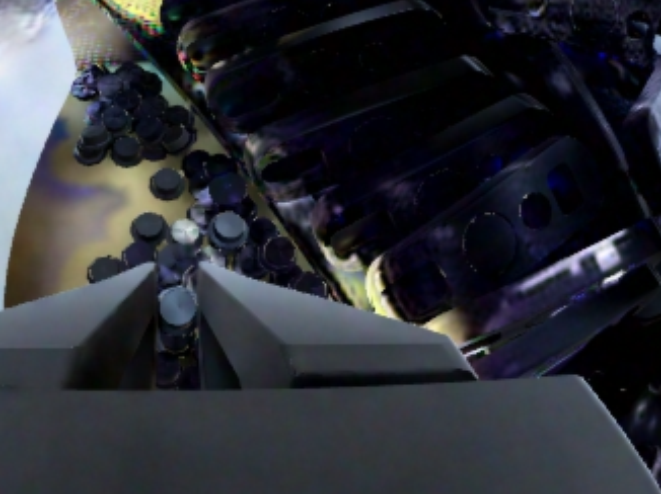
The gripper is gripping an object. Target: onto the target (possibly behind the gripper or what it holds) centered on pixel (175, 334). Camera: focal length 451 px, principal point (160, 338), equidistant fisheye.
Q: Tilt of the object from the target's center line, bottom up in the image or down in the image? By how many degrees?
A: Unclear from this view: somewhere between 8.0° up and 21.0° down. I'd look again from closer, or from another side.
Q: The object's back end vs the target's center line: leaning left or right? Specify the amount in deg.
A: Can't tell exactly from this view: somewhere between 22.0° left and 6.0° right. I'd look again from closer, or from another side.
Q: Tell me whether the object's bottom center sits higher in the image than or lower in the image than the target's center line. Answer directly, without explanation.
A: Higher
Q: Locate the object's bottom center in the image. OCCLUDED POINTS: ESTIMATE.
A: (177, 312)
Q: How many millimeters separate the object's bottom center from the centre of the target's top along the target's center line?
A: Unclear when looking along the axis: probably 14 to 29 mm. A side view would settle it.
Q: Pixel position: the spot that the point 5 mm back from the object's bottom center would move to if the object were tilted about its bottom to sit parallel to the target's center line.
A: (177, 306)
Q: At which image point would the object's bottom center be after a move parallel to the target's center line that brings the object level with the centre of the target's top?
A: (176, 329)
